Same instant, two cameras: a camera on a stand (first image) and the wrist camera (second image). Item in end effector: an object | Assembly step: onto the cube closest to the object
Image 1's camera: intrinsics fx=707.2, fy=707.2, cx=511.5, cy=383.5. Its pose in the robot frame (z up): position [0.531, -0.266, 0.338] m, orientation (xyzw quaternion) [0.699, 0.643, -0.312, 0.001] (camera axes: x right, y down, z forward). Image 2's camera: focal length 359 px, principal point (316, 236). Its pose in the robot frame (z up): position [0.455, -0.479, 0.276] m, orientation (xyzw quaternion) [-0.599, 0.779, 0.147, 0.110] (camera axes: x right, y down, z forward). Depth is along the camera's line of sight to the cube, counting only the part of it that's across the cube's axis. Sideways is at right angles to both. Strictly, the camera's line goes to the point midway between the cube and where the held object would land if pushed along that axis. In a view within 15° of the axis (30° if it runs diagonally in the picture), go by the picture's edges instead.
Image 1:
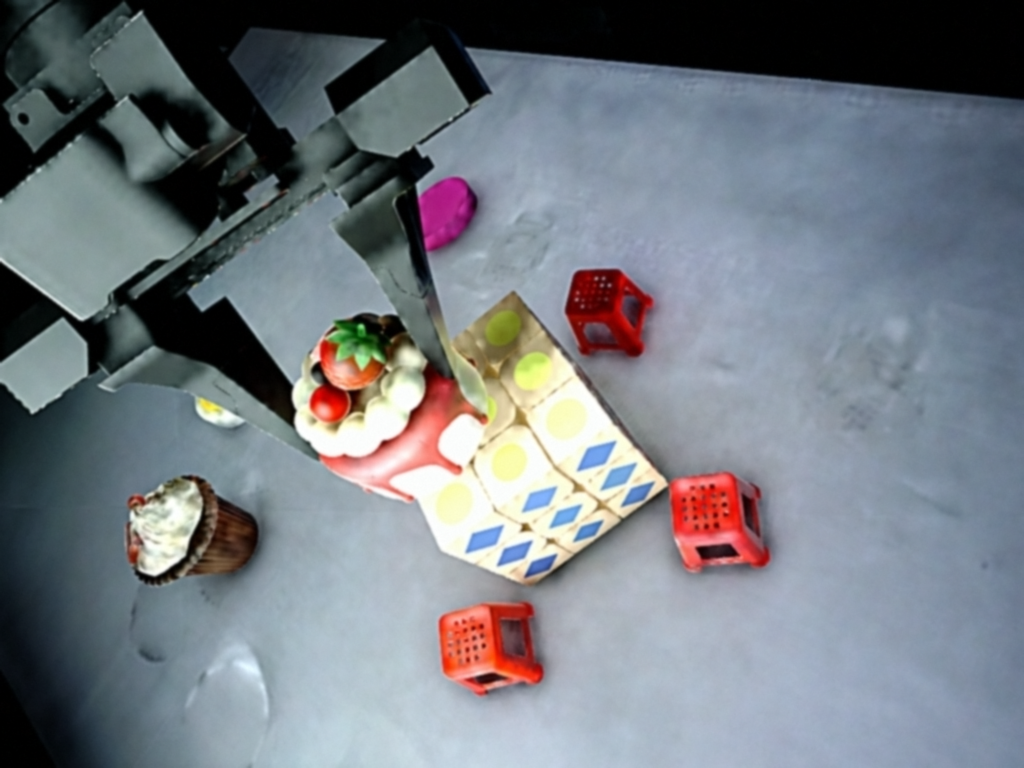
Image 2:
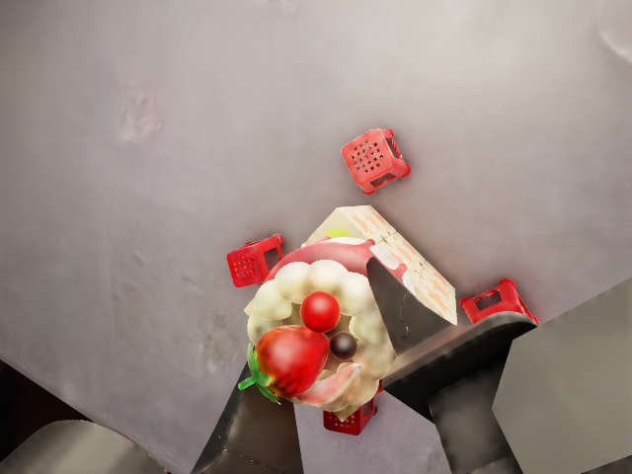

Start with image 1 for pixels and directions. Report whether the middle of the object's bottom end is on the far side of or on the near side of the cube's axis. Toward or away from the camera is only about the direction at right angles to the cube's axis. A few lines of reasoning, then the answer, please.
Image 1: leading end at (418, 420), cube at (480, 411)
Image 2: leading end at (349, 306), cube at (338, 318)
Let g be the gap along the axis, d the offset away from image 1's camera, and s the offset downward in image 1
s ≈ 18.4 mm
In image 1 it looks 18.0 mm out along the axis: 0.6 g + 0.8 d - 0.04 s = 18.0
In image 2 it looks 0.2 mm across the axis (right is positive): 0.95 d - 0.3 s = 0.2
Solving: g = 23.2 mm, d = 6.0 mm
So: Far side

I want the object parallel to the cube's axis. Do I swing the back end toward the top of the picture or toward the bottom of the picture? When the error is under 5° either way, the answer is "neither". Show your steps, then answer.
Leading end at (418, 420)
50 mm back along its center line: (342, 370)
If it were straight, that would be at (342, 370)
The difference has a component of 0.2 px toward the bottom of the picture
At about 2.8 px/mm, that's 0.2 / 2.8 = 0.1 mm
Its back end leans asin(0.1 / 50) = 0° that way
So: neither
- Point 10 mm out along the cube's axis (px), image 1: (469, 403)
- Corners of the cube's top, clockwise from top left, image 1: (371, 402), (514, 287), (613, 423), (440, 552)
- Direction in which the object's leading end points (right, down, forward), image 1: [0.44, 0.40, 0.80]
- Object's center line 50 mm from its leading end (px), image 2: (313, 346)
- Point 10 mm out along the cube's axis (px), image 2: (333, 324)
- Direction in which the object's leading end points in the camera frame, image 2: [0.34, -0.10, 0.93]
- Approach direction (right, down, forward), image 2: [0.35, -0.10, 0.93]
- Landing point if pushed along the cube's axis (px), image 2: (361, 294)
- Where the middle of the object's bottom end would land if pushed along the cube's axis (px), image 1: (447, 439)

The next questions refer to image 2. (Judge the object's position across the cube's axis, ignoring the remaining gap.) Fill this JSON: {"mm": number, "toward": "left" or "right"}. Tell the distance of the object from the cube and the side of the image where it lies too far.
{"mm": 12.6, "toward": "right"}

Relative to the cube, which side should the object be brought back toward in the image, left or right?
Left
